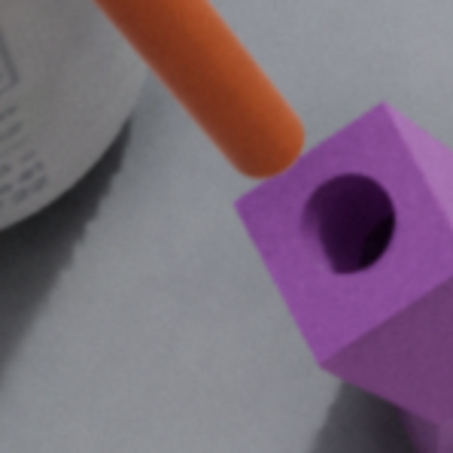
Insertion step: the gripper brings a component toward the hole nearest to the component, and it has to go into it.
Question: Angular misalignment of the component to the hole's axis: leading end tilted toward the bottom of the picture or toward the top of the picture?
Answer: down

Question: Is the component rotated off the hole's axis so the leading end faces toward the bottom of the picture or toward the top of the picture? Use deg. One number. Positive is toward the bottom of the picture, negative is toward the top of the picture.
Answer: +13

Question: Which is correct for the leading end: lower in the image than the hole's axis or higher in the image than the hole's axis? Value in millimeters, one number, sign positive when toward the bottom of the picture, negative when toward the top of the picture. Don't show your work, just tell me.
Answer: -3.1

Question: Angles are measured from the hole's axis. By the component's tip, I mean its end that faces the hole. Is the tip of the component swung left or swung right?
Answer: It's swung left.

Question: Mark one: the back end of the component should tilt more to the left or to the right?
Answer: left

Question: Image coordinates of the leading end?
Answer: (267, 144)

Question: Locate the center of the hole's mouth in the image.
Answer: (347, 223)

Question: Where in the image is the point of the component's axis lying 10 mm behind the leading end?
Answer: (224, 90)

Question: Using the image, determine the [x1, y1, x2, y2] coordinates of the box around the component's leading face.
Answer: [229, 108, 306, 180]

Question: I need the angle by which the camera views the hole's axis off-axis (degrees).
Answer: 29

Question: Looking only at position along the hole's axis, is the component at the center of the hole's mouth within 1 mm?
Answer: no

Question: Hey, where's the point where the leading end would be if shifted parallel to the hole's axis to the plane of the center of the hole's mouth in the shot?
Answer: (347, 194)

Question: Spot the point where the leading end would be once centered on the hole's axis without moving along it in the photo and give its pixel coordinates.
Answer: (267, 175)

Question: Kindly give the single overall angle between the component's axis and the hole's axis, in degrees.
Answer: 13
